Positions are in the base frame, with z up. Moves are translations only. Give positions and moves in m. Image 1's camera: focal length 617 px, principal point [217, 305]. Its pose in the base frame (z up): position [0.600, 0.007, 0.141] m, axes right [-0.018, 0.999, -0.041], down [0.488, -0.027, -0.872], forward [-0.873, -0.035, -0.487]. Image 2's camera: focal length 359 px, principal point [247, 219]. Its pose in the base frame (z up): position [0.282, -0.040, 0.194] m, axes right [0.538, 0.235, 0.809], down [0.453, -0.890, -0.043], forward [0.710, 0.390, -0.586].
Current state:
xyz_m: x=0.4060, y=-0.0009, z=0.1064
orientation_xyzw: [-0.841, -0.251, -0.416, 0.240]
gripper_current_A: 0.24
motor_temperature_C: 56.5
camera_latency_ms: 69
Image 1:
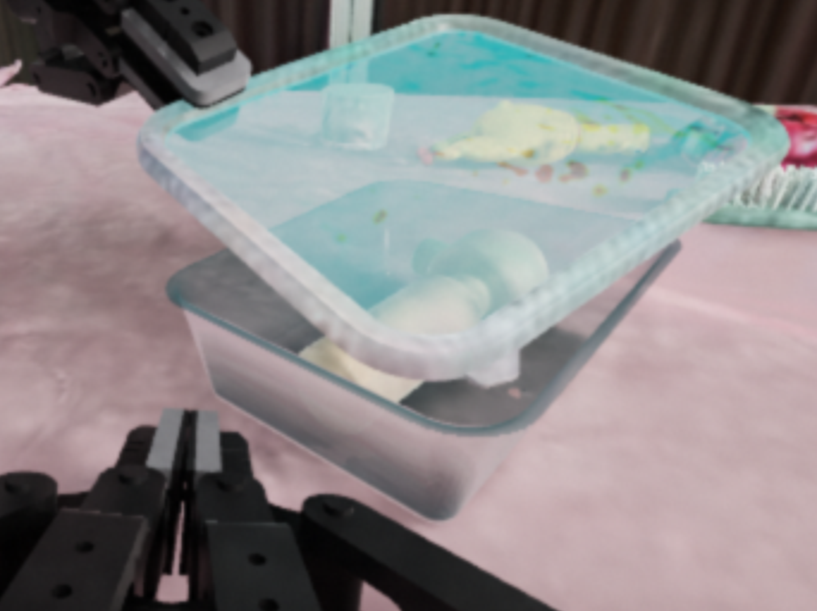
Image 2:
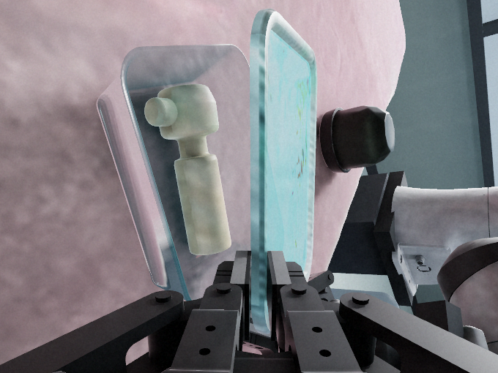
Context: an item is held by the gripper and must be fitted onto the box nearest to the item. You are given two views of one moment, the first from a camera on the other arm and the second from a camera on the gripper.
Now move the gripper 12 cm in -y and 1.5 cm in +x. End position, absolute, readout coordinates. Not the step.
x=0.4210, y=-0.1209, z=0.1064
